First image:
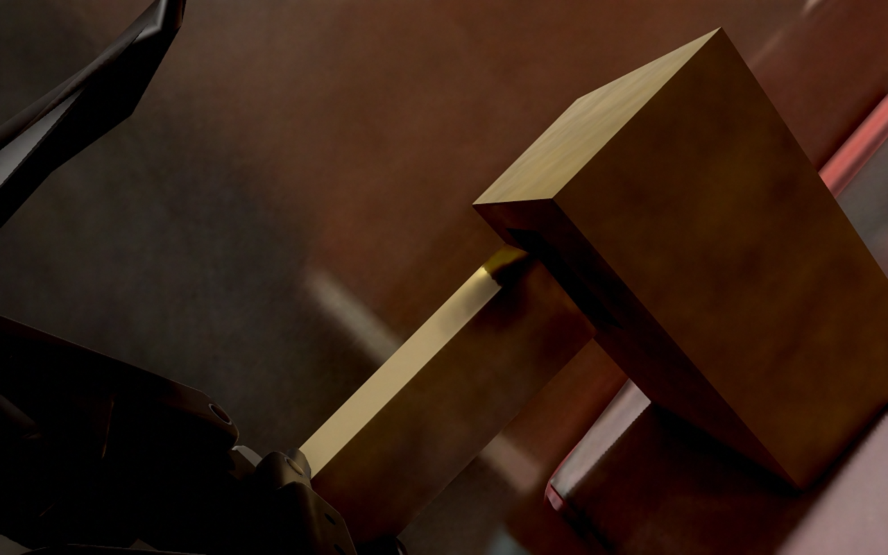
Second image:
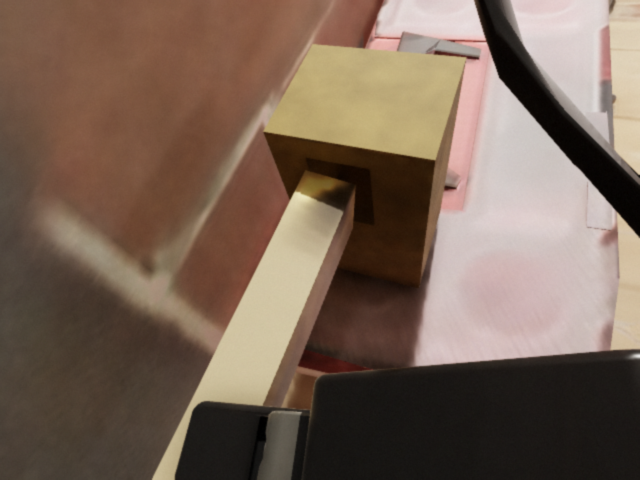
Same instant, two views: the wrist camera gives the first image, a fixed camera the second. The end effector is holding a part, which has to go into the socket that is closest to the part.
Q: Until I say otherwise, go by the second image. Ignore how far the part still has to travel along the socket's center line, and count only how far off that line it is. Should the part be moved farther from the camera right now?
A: No
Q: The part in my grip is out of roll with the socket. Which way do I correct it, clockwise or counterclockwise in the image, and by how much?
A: Counterclockwise, by 7°.
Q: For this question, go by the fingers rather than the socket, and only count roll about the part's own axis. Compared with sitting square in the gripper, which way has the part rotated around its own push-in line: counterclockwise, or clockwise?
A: It has rotated clockwise, by 17 degrees.
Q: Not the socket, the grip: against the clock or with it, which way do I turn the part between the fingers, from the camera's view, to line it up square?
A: against
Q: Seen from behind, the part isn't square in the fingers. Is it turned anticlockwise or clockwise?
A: clockwise
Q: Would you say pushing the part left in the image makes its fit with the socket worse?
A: Yes
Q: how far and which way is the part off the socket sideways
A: 3 mm left
